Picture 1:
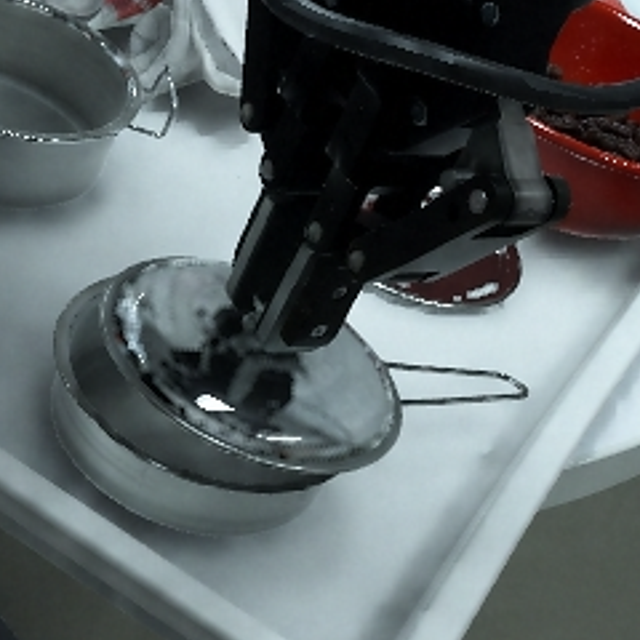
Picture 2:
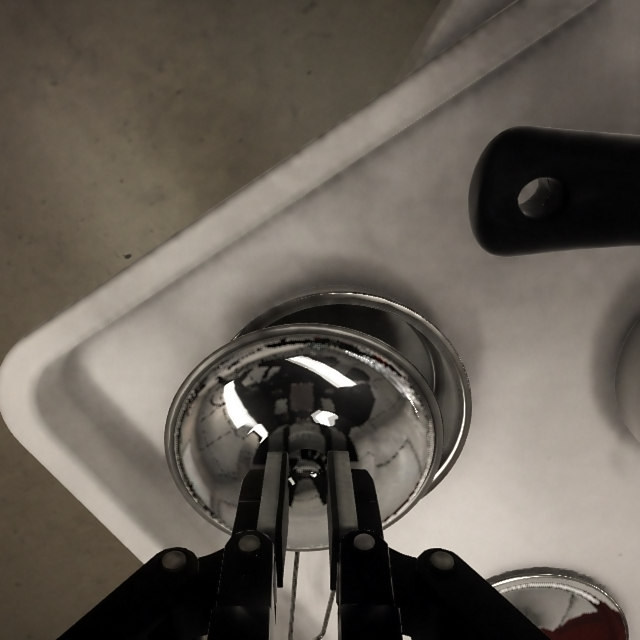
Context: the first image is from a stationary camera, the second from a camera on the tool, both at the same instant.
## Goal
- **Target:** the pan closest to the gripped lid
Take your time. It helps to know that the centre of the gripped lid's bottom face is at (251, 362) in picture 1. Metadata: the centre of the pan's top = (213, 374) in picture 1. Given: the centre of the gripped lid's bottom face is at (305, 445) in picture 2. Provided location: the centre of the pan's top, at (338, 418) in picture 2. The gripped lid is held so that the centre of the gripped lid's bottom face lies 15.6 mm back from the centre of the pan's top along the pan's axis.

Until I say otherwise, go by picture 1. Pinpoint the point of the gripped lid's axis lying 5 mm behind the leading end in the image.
(258, 349)
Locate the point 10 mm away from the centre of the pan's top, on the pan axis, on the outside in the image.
(223, 349)
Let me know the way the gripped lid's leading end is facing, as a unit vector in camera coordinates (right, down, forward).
[-0.38, 0.78, 0.49]
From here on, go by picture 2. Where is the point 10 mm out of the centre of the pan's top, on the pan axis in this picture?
(340, 433)
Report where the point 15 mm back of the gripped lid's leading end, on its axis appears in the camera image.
(306, 474)
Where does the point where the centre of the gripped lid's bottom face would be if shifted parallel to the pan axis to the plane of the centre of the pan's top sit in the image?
(305, 422)
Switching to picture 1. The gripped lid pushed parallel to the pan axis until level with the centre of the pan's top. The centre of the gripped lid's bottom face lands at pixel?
(234, 401)
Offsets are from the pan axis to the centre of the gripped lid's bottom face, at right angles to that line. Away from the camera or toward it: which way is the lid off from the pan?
toward
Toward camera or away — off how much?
8 mm toward the camera.
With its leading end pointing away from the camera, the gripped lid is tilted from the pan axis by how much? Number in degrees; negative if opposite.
-3
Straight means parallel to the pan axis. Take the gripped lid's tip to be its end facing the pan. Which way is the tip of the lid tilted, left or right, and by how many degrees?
Left, 3 degrees
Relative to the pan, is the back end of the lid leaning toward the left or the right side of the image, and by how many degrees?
Toward the right side, 3 degrees
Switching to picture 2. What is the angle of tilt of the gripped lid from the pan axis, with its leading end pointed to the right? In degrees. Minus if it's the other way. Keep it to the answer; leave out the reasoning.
0
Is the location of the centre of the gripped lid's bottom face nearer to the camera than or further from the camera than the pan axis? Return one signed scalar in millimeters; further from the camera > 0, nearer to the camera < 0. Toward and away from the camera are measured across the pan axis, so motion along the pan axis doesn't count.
1
